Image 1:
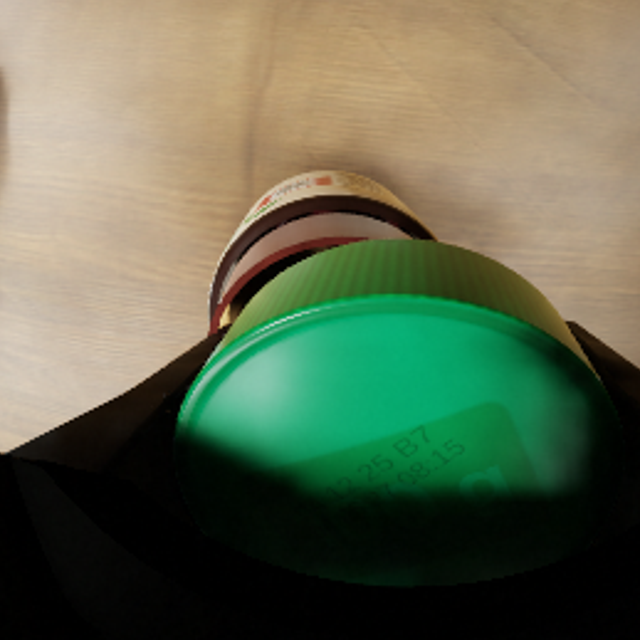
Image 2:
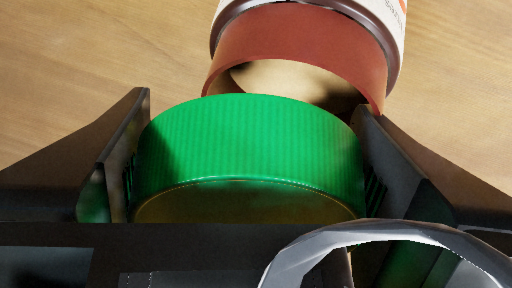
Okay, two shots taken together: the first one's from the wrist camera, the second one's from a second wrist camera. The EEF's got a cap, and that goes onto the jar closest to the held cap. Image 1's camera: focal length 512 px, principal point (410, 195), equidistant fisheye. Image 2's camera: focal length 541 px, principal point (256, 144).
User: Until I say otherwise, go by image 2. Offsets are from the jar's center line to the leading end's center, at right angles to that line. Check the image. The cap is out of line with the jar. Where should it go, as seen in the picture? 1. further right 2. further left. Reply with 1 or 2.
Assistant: 1

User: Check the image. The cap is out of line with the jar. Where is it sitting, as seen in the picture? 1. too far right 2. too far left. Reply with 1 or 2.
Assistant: 2
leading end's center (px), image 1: (400, 416)
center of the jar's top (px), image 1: (343, 370)
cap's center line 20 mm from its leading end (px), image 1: (398, 489)
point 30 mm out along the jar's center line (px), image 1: (358, 458)
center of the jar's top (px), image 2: (288, 118)
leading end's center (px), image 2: (249, 160)
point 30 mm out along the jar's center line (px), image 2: (270, 199)
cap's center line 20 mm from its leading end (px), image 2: (247, 220)
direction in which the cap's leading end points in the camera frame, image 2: [0.03, -0.84, 0.54]
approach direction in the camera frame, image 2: [0.21, -0.82, 0.54]
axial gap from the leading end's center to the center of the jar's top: 19 mm
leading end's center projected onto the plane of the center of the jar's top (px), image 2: (262, 112)
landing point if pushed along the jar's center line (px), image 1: (385, 367)

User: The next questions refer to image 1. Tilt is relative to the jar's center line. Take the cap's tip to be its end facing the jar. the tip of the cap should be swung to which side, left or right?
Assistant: left

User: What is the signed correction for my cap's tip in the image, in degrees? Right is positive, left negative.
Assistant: -11°
